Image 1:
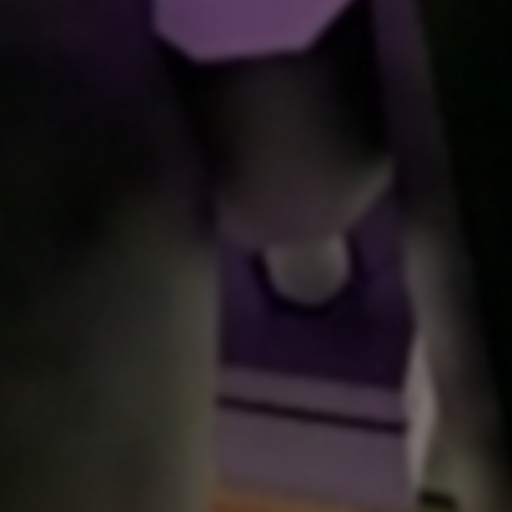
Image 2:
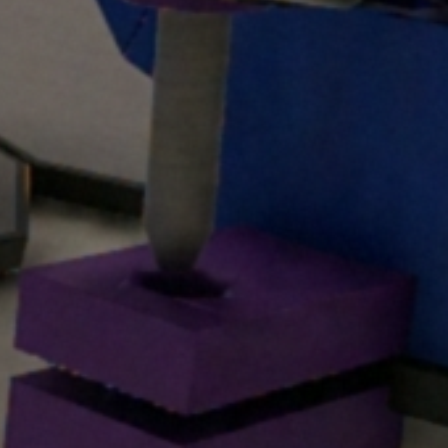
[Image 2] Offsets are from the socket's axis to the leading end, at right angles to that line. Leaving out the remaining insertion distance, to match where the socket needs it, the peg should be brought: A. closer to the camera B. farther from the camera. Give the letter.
B

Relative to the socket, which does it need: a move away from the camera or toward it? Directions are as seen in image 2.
away

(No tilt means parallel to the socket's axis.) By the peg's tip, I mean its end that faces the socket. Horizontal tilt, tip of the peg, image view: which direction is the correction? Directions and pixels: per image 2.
Left

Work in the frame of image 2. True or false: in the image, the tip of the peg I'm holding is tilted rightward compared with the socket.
True

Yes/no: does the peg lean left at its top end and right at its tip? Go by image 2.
yes

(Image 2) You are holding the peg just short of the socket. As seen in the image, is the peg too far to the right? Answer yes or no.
No

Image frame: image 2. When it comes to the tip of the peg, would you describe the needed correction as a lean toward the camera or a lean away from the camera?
Toward

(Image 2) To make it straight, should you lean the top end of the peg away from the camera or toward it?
away
